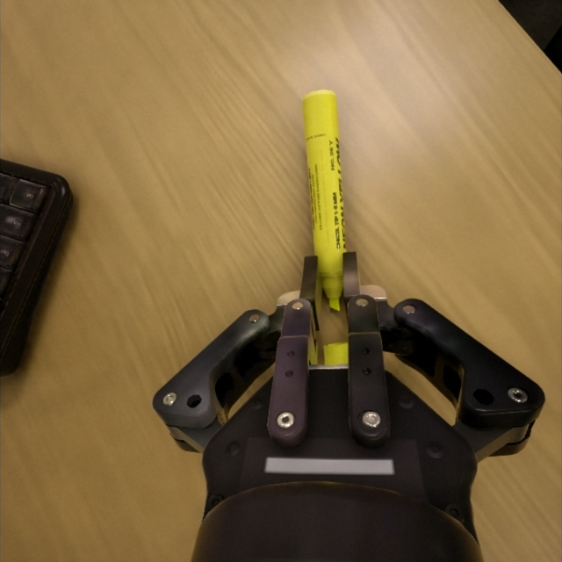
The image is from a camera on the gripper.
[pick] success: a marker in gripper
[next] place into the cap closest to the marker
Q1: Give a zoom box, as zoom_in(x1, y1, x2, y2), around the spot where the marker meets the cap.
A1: zoom_in(290, 240, 410, 360)
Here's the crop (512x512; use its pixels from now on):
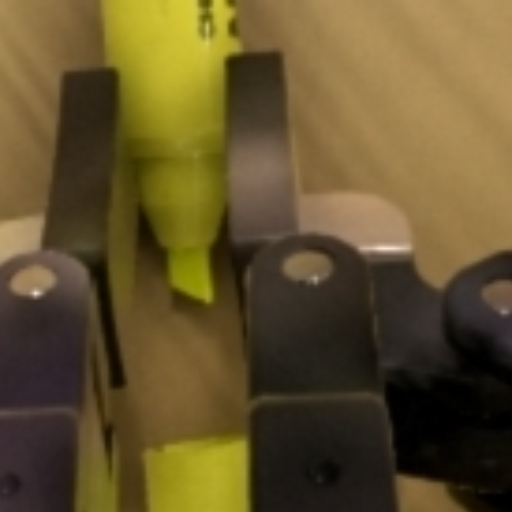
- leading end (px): [199, 301]
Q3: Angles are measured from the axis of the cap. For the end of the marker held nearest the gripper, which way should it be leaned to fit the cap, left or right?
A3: left
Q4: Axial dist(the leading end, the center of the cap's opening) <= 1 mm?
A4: no
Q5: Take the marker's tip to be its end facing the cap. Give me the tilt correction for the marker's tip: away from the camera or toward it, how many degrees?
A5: Toward the camera, 12.3°
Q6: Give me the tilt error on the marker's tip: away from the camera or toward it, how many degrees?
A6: Away from the camera, 12.3°
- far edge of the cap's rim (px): [202, 440]
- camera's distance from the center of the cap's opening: 20.1 cm
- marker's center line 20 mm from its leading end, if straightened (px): [174, 149]
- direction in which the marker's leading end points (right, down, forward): [0.09, 0.99, 0.11]
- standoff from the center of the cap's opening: 17.6 mm
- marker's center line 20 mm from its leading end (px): [187, 147]
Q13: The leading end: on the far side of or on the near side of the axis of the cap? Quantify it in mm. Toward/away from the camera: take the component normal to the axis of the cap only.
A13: Unclear from this view: somewhere between 5.0 mm to the near side and 21.0 mm to the far side. I'd look again from closer, or from another side.
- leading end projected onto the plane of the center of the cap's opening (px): [221, 438]
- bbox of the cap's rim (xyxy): [150, 436, 255, 452]
